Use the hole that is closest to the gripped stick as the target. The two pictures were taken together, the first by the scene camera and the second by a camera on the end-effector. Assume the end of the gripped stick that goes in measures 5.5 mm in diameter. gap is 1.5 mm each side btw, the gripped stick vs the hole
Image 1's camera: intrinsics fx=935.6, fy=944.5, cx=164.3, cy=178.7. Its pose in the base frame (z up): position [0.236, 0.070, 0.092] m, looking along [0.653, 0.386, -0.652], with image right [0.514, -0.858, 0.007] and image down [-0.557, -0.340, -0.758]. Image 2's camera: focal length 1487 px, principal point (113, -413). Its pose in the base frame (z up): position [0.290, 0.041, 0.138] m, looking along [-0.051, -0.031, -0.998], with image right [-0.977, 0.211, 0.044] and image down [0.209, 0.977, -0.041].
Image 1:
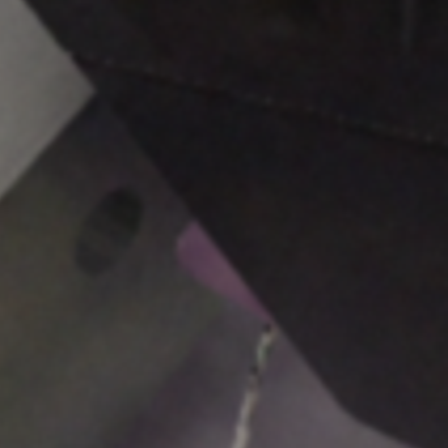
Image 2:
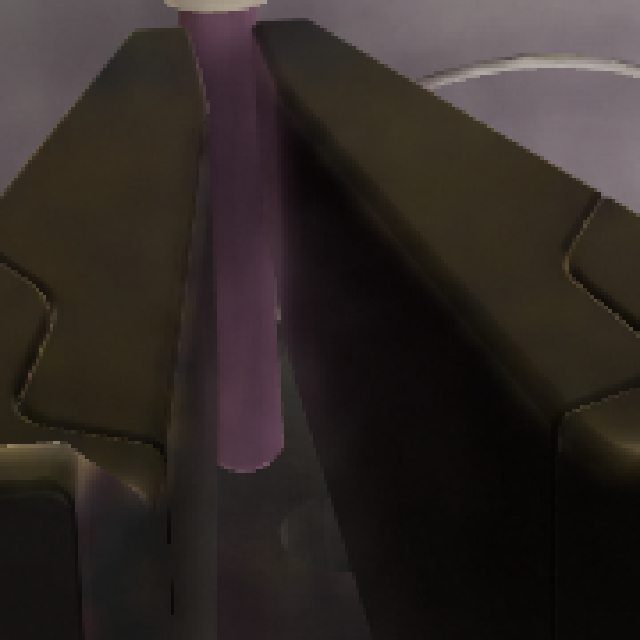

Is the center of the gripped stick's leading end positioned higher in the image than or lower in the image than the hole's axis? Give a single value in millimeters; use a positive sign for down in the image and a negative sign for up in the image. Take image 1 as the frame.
-3.0
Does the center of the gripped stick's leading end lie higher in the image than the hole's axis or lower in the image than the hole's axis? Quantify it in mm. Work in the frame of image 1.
higher, 3.0 mm
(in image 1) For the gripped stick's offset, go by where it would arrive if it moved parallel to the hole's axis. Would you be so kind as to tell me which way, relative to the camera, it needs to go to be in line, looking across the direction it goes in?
Toward the camera
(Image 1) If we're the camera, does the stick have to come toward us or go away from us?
toward us
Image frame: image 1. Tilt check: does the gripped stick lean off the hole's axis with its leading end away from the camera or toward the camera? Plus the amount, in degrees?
away, 1°
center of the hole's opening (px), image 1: (109, 231)
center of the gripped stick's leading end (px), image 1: (190, 239)
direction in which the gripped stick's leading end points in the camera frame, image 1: [-0.77, -0.41, 0.49]
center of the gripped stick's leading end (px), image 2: (244, 455)
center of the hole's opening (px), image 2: (342, 533)
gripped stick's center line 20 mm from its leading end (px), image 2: (226, 162)
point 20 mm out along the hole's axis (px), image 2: (324, 231)
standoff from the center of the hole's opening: 4.1 mm
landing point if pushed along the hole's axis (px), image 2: (247, 516)
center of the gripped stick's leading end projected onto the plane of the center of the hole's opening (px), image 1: (155, 219)
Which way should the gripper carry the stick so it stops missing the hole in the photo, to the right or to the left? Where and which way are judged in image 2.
It should carry it to the right.
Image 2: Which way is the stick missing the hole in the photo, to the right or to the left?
It's missing it to the left.
